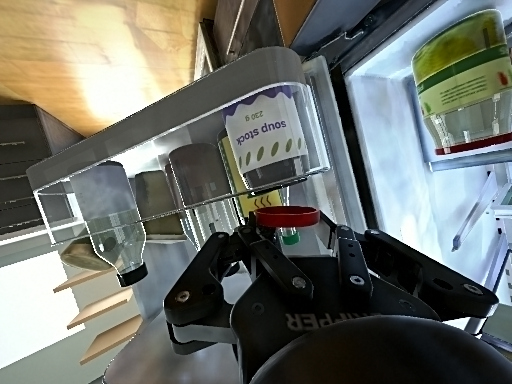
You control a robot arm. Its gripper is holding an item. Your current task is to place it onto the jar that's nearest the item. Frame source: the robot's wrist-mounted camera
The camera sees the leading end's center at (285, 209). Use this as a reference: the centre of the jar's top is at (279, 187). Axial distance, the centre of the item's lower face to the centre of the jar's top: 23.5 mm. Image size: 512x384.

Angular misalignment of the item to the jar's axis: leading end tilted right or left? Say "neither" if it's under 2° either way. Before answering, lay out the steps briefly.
Leading end at (285, 209)
10 mm back along its center line: (285, 219)
If it were straight, that would be at (287, 218)
The difference has a component of 2.2 px left
At about 1.0 px/mm, that's 2.2 / 1.0 = 2.2 mm
Its rear end leans asin(2.2 / 10) = 13° that way, so its leading end points right
Answer: Right

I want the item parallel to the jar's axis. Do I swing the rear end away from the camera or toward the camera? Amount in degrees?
4° away
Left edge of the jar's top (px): (252, 194)
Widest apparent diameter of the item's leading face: 66 px
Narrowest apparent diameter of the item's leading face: 9 px
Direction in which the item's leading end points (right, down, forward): [-0.03, -1.00, -0.02]
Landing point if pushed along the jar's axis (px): (279, 187)
